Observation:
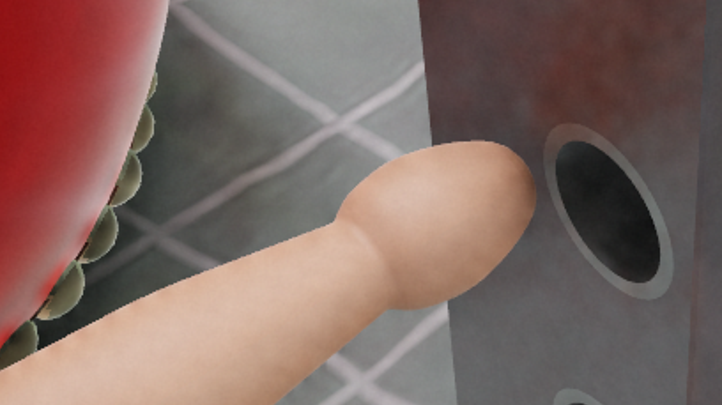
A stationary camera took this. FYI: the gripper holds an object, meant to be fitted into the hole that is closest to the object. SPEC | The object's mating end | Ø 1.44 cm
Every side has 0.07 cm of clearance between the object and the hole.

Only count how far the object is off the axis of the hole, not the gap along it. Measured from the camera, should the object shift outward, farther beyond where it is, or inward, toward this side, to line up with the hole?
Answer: Inward
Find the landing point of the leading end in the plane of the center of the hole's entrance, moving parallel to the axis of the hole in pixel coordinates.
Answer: [545, 158]
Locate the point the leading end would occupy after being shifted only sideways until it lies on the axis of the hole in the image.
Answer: [583, 226]
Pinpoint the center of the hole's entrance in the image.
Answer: [606, 212]
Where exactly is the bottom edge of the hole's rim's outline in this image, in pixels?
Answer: [647, 281]
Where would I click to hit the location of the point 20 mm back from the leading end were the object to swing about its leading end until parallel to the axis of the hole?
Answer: [347, 268]
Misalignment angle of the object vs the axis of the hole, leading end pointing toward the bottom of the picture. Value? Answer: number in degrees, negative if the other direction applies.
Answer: -1
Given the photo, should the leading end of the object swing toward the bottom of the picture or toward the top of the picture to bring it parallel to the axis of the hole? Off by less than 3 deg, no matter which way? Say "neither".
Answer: neither
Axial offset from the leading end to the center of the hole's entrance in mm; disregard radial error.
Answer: 2.9 mm
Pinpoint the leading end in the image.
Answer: [521, 171]
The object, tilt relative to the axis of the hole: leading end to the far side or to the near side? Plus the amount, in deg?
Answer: 0 deg
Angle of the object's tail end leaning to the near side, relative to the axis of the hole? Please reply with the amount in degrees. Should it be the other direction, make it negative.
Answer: 0
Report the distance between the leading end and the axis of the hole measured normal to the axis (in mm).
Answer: 9.5
